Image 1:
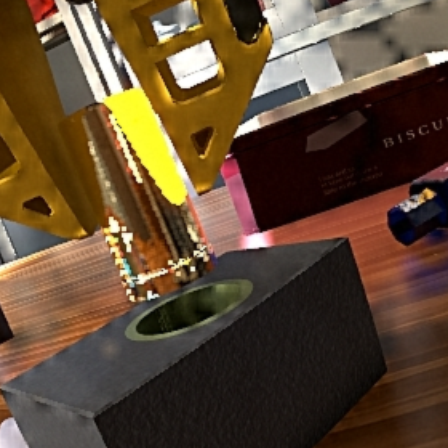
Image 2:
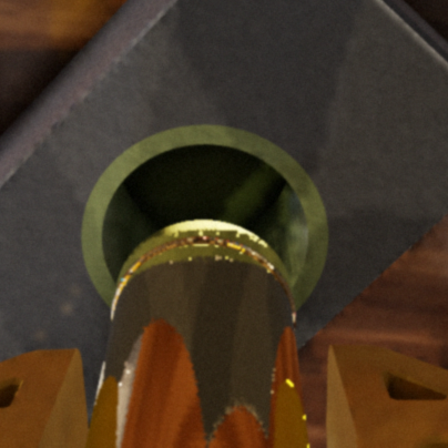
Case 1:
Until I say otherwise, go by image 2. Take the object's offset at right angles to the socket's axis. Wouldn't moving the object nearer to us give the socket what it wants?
Yes
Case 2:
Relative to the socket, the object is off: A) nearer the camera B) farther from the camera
B
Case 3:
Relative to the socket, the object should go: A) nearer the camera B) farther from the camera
A
